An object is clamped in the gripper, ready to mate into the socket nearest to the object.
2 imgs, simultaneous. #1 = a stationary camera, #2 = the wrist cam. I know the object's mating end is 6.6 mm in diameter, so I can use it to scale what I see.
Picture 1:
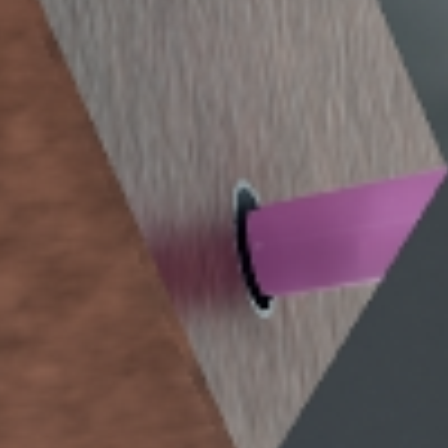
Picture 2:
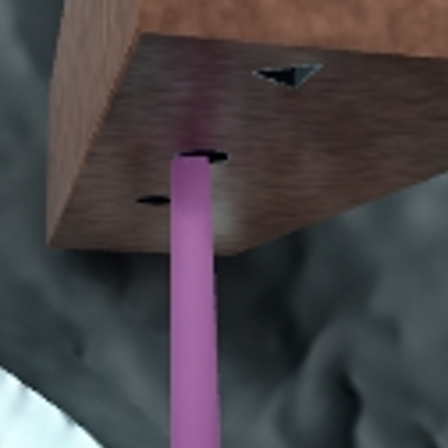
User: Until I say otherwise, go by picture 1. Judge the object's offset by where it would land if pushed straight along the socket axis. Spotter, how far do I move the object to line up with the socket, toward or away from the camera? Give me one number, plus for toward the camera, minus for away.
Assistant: -2.7 mm

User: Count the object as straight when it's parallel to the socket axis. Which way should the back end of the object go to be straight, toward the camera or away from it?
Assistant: Toward the camera, by 5°.
